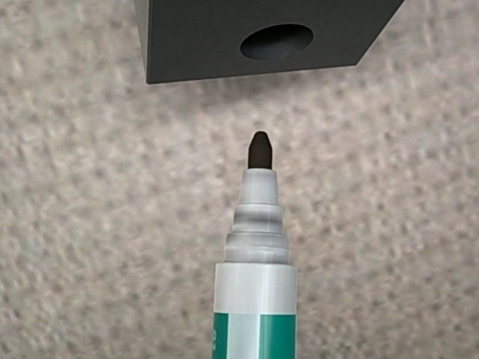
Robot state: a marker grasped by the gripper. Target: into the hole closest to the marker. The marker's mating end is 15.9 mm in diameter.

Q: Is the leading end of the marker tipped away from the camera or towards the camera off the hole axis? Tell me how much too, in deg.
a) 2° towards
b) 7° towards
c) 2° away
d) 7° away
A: a
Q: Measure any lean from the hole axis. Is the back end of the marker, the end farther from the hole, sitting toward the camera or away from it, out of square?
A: Away from it
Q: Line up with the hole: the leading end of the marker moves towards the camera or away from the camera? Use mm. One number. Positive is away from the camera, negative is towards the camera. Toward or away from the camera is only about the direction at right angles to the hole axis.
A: 5.4
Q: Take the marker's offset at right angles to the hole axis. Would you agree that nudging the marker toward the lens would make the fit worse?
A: Yes
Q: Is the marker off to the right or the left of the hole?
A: It's off to the left.
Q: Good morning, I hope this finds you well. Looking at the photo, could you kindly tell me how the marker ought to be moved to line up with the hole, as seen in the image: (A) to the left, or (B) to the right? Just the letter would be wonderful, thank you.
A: B
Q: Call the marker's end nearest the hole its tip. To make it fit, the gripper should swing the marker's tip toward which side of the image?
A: Left
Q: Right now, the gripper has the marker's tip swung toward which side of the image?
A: Right
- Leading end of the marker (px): [261, 131]
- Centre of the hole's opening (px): [276, 43]
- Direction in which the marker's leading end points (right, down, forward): [0.03, -0.98, 0.21]
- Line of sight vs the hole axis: 64°
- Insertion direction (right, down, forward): [-0.19, -0.95, 0.26]
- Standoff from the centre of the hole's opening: 21.1 mm
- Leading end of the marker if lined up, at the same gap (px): [296, 132]
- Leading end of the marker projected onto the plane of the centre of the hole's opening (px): [242, 38]
